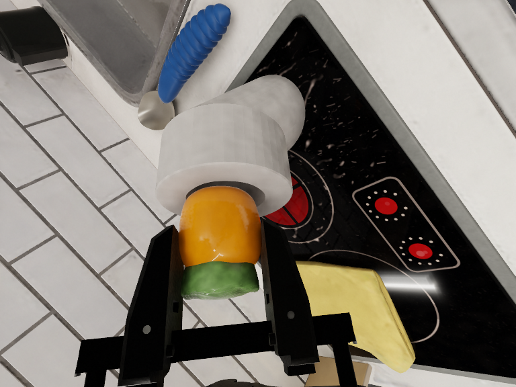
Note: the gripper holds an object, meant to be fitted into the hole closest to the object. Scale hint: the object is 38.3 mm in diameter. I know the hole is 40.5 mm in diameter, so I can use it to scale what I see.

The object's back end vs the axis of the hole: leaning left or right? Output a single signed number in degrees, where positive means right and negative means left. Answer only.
0
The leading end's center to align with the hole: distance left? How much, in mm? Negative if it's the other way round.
-3
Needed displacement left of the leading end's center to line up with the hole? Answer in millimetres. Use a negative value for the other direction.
-3
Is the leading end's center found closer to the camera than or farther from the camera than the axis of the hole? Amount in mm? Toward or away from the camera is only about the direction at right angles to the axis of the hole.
4 mm closer
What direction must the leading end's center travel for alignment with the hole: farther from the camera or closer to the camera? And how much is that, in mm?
4 mm farther
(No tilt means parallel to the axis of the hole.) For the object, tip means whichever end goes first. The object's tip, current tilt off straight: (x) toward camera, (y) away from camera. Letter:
x
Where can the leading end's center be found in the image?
[220, 196]
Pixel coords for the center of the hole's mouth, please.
[226, 199]
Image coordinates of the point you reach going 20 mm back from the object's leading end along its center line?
[221, 235]
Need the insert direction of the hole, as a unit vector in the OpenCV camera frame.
[-0.07, -0.90, 0.44]
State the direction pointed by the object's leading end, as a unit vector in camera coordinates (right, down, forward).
[-0.06, -0.91, 0.41]
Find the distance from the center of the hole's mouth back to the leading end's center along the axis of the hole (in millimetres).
0
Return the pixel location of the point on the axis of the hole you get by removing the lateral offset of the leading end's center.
[226, 200]
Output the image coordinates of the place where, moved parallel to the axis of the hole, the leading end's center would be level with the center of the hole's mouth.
[220, 196]
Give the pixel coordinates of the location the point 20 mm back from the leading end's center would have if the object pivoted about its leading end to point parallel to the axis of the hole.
[221, 235]
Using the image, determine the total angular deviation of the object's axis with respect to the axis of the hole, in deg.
2
